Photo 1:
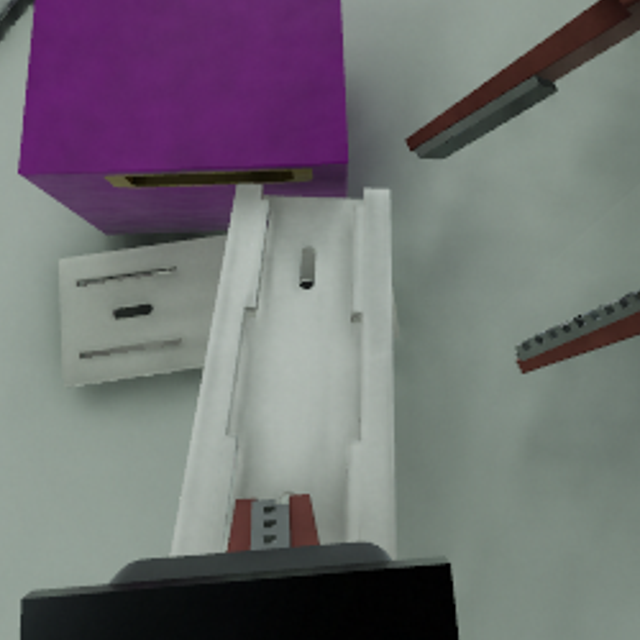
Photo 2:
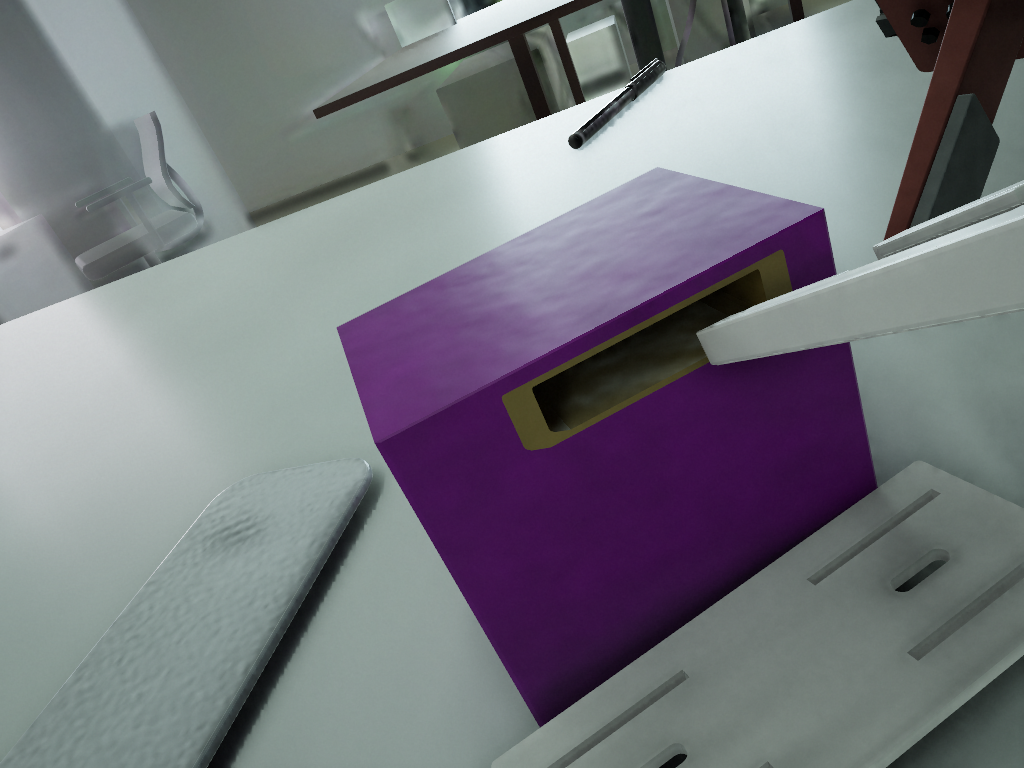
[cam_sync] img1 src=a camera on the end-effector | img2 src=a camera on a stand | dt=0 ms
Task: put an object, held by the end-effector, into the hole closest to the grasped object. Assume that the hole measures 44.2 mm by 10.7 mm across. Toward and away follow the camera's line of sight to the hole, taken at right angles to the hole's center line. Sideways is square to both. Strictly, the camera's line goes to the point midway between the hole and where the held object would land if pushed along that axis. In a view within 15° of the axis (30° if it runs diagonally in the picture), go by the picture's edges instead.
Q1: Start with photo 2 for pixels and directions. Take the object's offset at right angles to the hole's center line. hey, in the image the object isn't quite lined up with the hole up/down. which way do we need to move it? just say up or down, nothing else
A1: down
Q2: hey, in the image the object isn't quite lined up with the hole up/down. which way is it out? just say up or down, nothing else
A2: up
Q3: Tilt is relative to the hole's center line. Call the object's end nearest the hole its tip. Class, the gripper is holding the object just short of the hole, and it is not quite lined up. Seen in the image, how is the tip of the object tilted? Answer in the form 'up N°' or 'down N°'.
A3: down 14°
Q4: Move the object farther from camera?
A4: No
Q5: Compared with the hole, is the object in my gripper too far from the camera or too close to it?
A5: It's too far from the camera.
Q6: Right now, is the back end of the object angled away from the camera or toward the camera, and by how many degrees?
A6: Toward the camera, 25 degrees
